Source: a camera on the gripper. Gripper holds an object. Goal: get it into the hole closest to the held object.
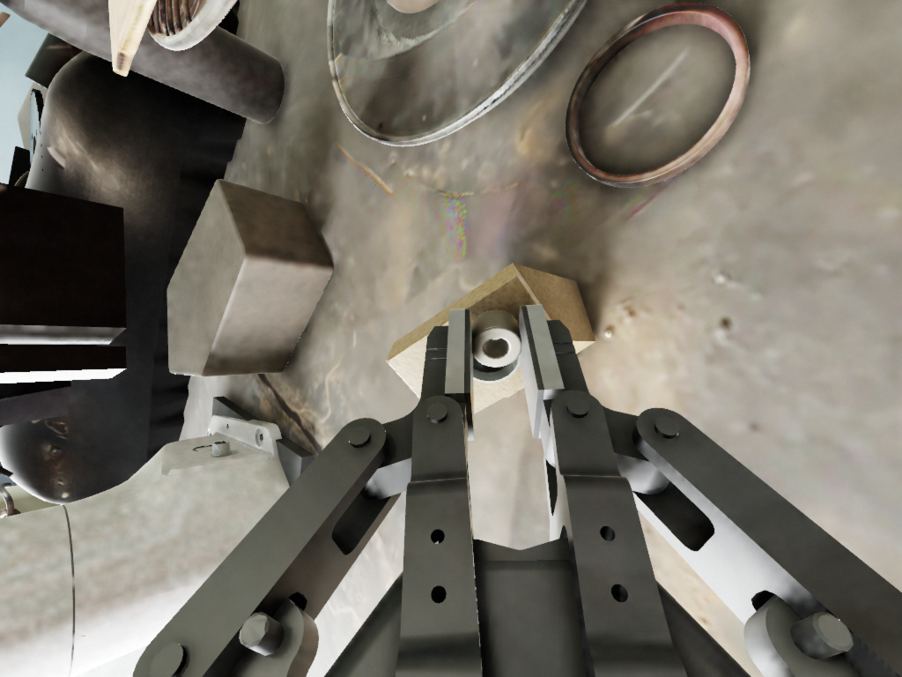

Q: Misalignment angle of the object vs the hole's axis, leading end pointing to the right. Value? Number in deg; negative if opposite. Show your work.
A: Leading end at (494, 329)
10 mm back along its center line: (496, 347)
If it were straight, that would be at (495, 342)
The difference has a component of 0.4 px to the right
At about 3.06 px/mm, that's 0.4 / 3.06 = 0.1 mm
Its tail end leans asin(0.1 / 10) = 1° that way, so its leading end points to the left
Answer: -1

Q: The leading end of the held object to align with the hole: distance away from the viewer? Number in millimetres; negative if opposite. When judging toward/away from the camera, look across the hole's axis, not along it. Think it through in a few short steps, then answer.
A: Leading end at (494, 329), hole at (489, 355)
Gap along the axis ≈ 2.9 mm
Pushed straight in, it lands at (494, 326)
Its miss has a component of 29.1 px toward the viewer
Scale that way ≈ 2.47 px/mm
Offset = 29.1 / 2.47 = 11.8 mm
Answer: 11.8

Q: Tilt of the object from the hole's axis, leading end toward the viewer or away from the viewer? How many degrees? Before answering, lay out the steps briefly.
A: If it were straight, the object would be seen about 24° from end-on
It's seen about 35° from end-on
Its tail end leans 35 - 24 = 11° away from the viewer, so its leading end points toward the viewer
Answer: toward, 11°

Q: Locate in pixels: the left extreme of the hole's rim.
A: (459, 357)

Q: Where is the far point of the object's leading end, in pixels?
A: (495, 349)

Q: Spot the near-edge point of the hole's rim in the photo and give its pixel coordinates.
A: (487, 329)

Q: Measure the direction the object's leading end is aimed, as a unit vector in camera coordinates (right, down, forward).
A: [0.03, -0.59, 0.81]

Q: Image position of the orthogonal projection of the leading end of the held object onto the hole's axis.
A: (489, 359)

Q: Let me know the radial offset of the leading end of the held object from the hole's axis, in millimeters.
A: 12.0 mm
